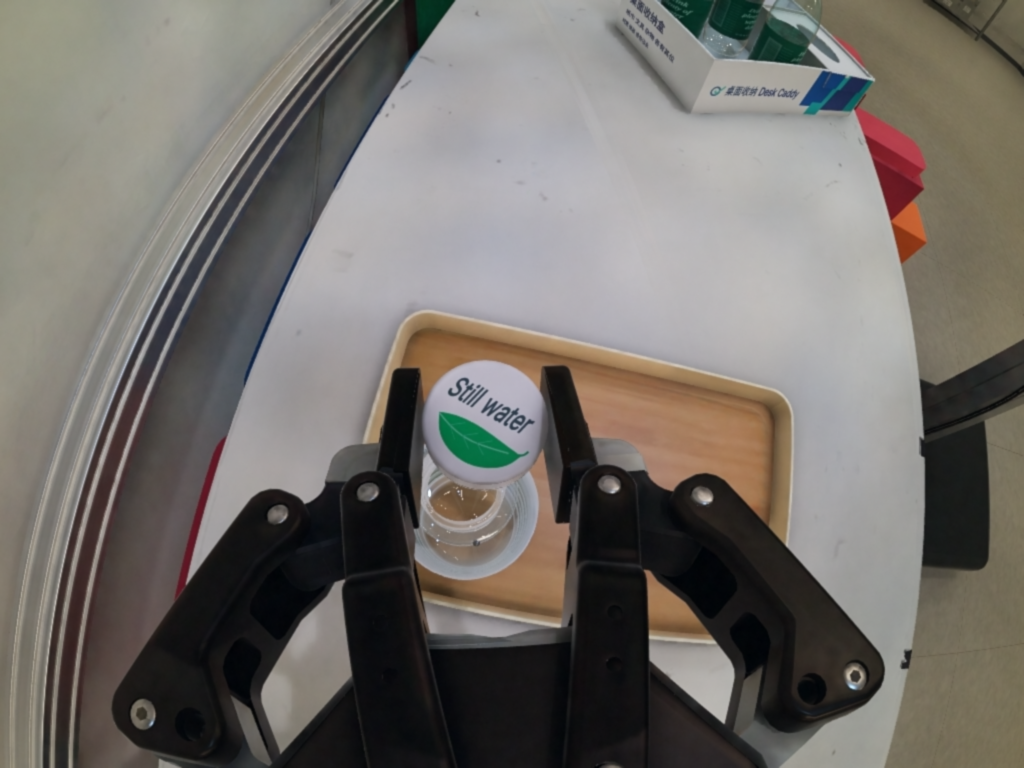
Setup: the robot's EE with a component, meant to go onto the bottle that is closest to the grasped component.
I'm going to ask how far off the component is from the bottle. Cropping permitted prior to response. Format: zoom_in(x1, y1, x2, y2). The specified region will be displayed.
zoom_in(310, 250, 590, 530)
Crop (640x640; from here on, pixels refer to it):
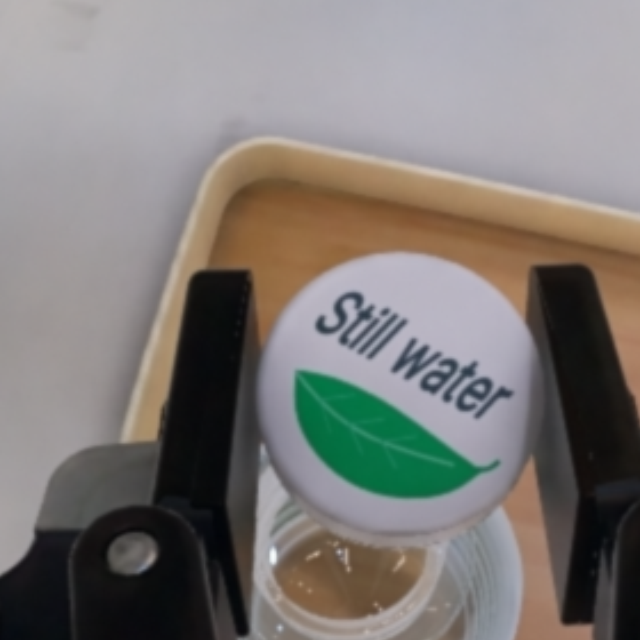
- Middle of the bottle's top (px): (344, 532)
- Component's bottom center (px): (398, 414)
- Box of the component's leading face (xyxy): [263, 284, 533, 549]
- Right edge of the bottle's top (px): (448, 534)
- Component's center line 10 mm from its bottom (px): (399, 398)
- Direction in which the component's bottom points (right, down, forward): [-0.07, 0.27, 0.96]
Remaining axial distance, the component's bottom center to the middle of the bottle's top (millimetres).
Can't tell exactly when looking along the axis: probably 0 to 8 mm. A look from the side would settle it.
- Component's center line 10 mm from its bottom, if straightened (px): (400, 392)
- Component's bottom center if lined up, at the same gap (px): (343, 525)
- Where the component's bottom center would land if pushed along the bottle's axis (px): (397, 425)
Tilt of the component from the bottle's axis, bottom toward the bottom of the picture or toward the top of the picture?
Up
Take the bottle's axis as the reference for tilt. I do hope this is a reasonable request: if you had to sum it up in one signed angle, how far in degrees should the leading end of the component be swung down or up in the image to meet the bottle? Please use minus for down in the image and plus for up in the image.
-3.9°
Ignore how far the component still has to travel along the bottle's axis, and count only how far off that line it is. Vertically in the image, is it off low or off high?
High
